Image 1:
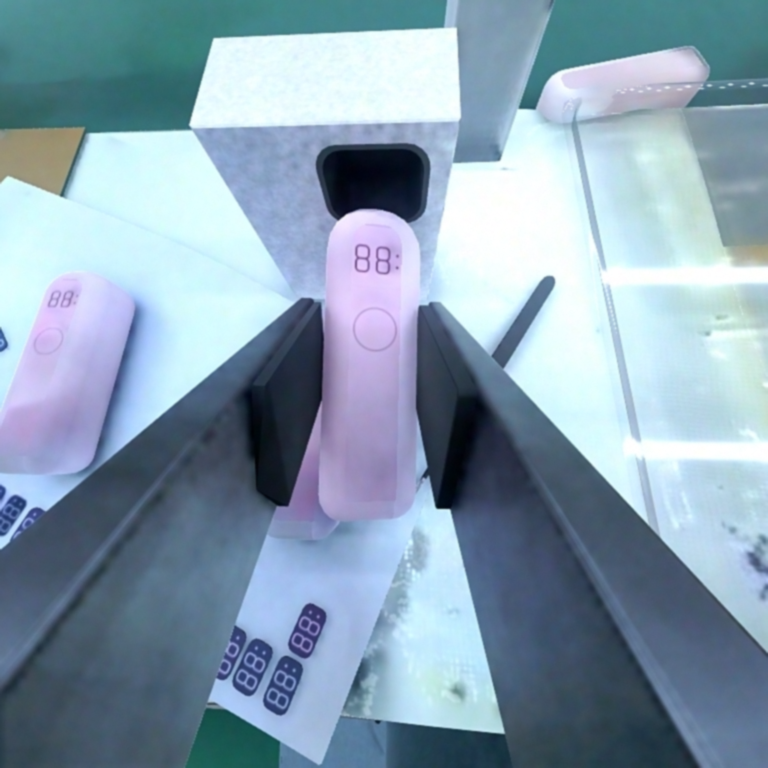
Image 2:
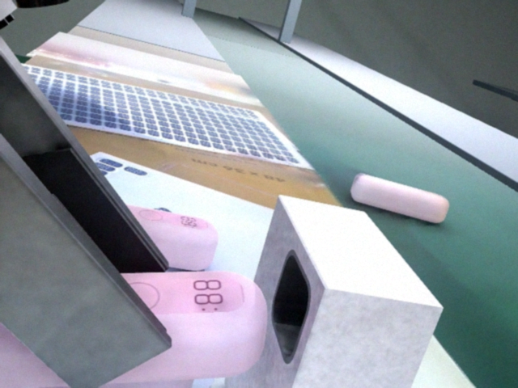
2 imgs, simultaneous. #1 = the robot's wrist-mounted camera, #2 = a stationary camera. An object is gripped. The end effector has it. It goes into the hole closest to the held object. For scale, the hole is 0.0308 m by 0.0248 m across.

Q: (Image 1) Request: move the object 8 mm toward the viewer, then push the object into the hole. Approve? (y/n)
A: No. Tilt the object's back end 12 deg toward the viewer, pivoting on its leading end. Turn it 13 deg anticlockwise, as seen from its back end. Then make that move, and slide it straight in.
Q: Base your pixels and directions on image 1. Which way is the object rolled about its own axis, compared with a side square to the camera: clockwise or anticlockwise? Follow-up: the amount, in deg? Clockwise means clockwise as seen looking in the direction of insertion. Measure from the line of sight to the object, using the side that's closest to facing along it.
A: Clockwise, 7 deg
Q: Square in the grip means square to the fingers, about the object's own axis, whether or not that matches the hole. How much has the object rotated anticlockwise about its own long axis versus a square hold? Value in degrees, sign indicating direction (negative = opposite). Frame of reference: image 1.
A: -8
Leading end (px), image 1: (373, 223)
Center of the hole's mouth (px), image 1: (374, 189)
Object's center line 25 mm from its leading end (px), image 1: (371, 295)
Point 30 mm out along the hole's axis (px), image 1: (370, 270)
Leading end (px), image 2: (265, 321)
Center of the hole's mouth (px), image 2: (289, 304)
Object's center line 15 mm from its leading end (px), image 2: (217, 322)
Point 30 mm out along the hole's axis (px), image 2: (196, 289)
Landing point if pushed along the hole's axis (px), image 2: (282, 323)
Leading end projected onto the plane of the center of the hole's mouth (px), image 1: (374, 209)
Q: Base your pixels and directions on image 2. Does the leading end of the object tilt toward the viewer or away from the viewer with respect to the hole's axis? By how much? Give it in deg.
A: Toward, 6 deg
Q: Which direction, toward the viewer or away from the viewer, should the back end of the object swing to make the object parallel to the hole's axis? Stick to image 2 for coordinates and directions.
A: Toward
